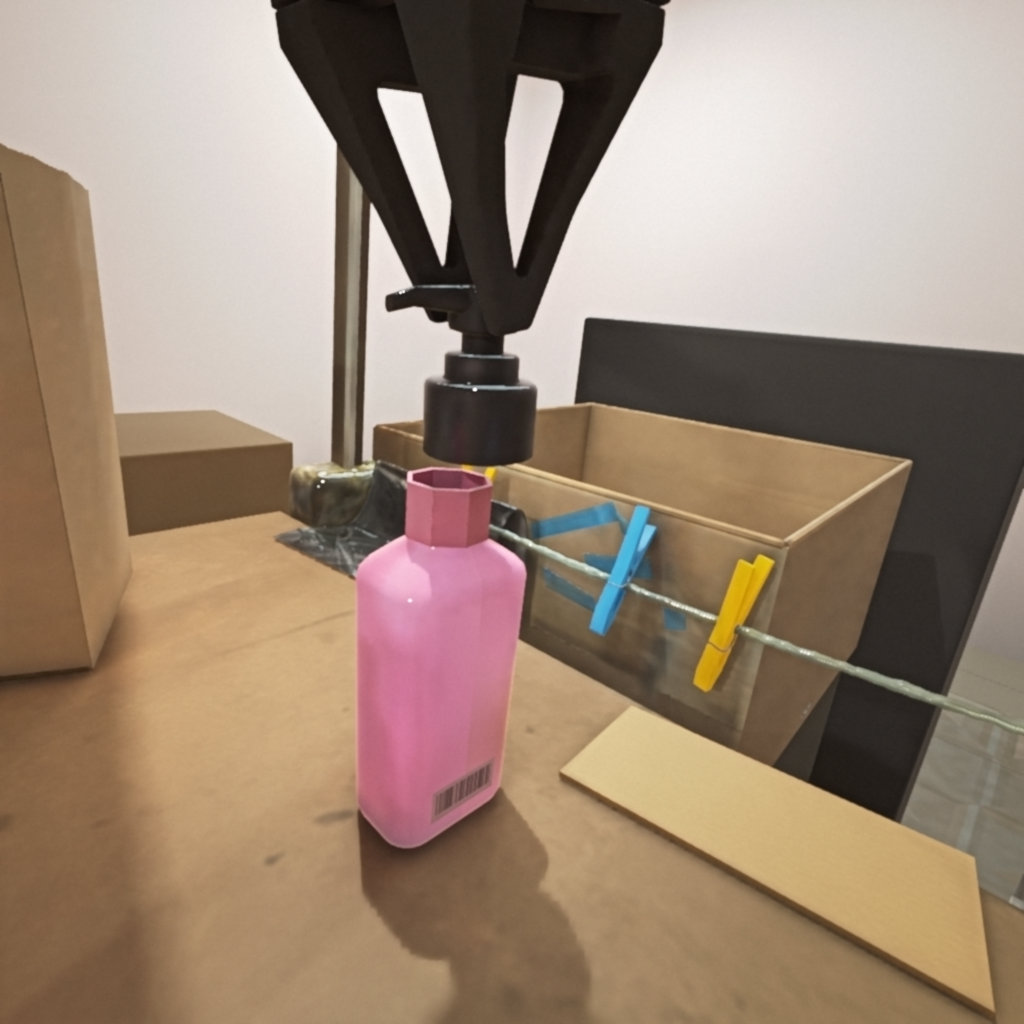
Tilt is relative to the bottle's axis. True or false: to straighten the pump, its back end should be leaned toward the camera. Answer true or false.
false
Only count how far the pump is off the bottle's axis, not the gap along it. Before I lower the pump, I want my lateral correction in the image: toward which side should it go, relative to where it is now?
The left.
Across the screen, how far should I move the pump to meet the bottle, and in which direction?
8.7 mm to the left
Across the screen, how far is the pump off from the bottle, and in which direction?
8.7 mm to the right
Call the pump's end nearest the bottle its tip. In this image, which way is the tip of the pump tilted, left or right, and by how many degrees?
Right, 2.1 degrees
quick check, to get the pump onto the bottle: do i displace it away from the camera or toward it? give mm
away from the camera, 5.6 mm
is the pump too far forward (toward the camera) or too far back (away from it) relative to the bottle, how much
too far forward, 5.6 mm
